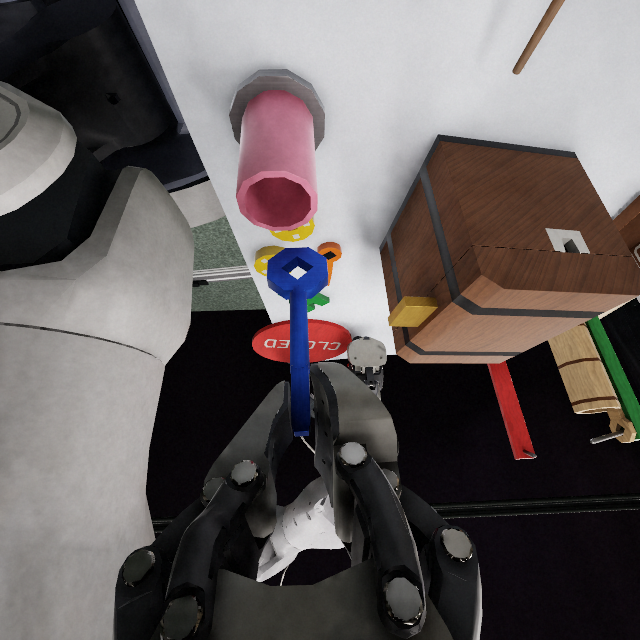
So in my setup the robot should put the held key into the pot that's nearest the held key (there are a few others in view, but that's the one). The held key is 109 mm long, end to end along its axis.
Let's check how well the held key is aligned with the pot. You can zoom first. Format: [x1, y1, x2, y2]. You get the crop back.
[150, 140, 460, 450]
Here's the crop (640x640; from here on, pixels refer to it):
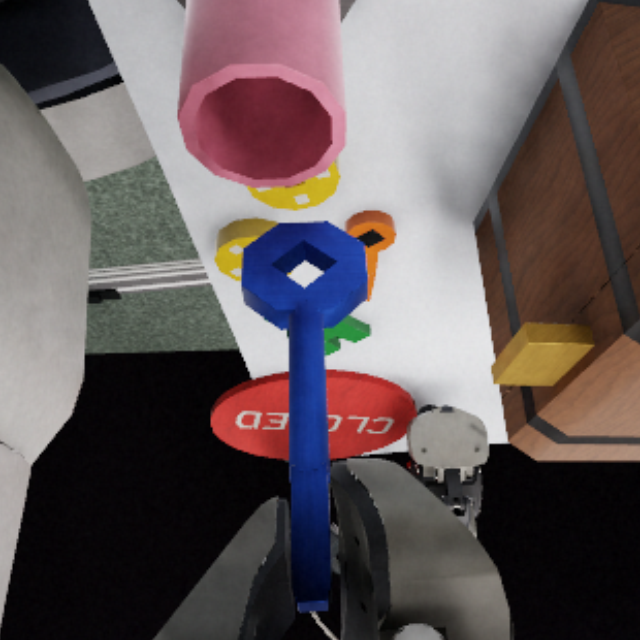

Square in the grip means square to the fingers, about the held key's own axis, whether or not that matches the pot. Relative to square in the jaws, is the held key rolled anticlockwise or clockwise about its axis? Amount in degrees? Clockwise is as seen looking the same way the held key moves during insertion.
clockwise, 1°

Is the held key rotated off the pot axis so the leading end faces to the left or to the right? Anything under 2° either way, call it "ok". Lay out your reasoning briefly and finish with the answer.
Leading end at (304, 231)
50 mm back along its center line: (307, 368)
If it were straight, that would be at (308, 387)
The difference has a component of 1.5 px to the left
At about 3.93 px/mm, that's 1.5 / 3.93 = 0.4 mm
Its rear end leans asin(0.4 / 50) = 0° that way
Final answer: ok

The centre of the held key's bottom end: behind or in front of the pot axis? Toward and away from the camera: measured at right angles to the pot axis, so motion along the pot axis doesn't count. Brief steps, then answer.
Leading end at (304, 231), pot at (264, 132)
Gap along the axis ≈ 20.9 mm
Pushed straight in, it lands at (302, 176)
Its miss has a component of 43.2 px away from the viewer
Scale that way ≈ 2.45 px/mm
Offset = 43.2 / 2.45 = 17.6 mm
Final answer: behind

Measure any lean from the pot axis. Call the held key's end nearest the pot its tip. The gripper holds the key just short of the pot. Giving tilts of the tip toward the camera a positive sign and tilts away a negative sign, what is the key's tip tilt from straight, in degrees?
-11°
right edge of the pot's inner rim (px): (333, 134)
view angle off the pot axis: 45°
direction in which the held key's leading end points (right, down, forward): [-0.06, -0.80, 0.60]
